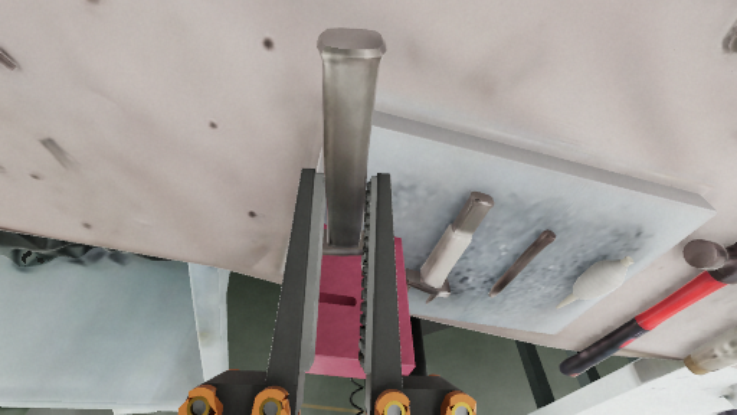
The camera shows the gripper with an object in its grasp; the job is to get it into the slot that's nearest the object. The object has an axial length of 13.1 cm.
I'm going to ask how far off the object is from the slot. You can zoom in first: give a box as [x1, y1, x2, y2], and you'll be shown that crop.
[210, 70, 510, 370]
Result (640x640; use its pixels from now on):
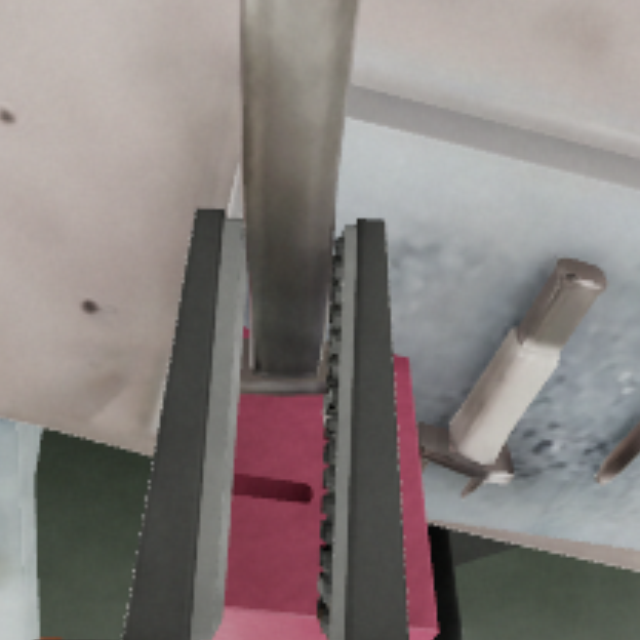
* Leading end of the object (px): (278, 425)
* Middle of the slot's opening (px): (264, 488)
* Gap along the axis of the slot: 44 mm
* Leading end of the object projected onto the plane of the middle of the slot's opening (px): (244, 513)
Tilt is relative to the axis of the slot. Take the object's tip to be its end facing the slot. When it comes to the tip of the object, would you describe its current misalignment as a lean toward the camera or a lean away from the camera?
Away
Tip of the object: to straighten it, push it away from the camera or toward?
Toward
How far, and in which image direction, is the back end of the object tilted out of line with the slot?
8° to the left
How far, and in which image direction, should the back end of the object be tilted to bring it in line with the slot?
8° to the right
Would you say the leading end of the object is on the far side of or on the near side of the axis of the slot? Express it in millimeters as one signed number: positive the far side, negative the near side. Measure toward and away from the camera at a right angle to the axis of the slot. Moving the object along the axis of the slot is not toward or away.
-10
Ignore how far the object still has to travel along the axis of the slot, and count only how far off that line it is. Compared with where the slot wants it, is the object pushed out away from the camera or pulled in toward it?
Pulled in
